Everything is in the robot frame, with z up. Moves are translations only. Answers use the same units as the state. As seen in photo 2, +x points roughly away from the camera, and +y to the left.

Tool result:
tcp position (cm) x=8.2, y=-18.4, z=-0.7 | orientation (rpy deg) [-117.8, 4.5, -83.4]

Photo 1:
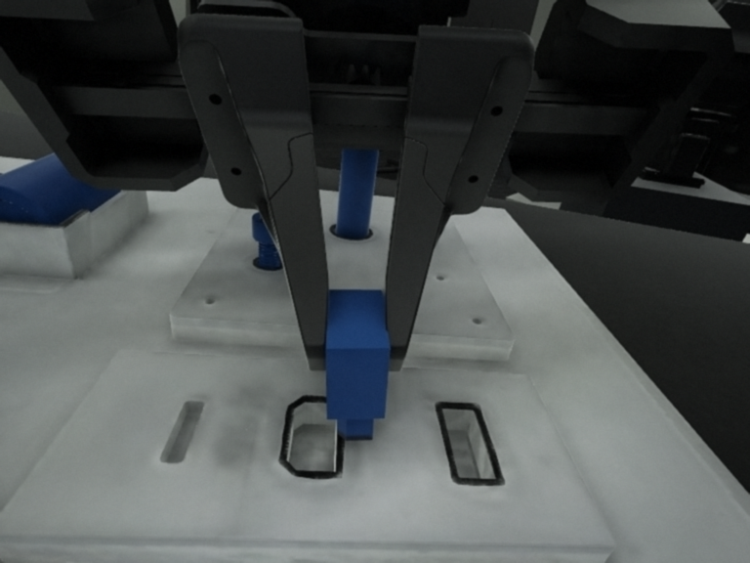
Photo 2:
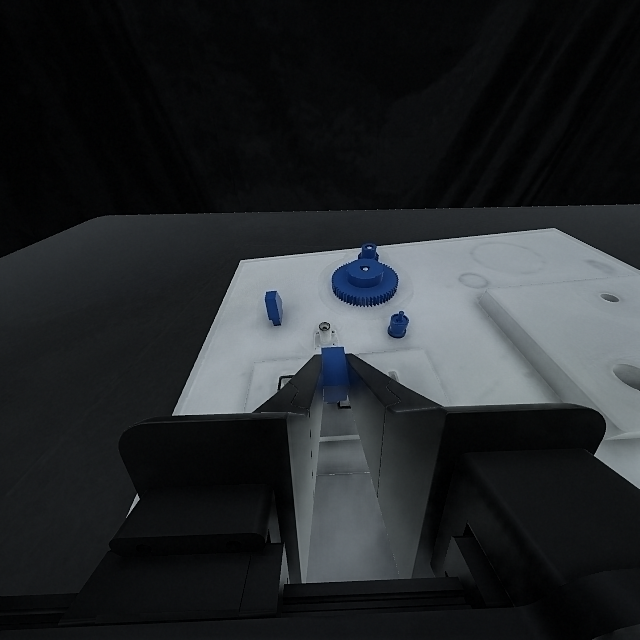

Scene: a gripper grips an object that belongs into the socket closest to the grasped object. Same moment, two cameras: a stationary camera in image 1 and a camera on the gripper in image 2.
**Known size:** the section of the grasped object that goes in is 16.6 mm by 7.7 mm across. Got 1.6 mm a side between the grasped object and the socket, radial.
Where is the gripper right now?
x=8.2, y=-18.4, z=-0.7

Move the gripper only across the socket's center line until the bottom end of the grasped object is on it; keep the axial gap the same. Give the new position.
x=8.5, y=-19.2, z=-0.7

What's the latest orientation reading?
[-117.8, 4.5, -83.4]
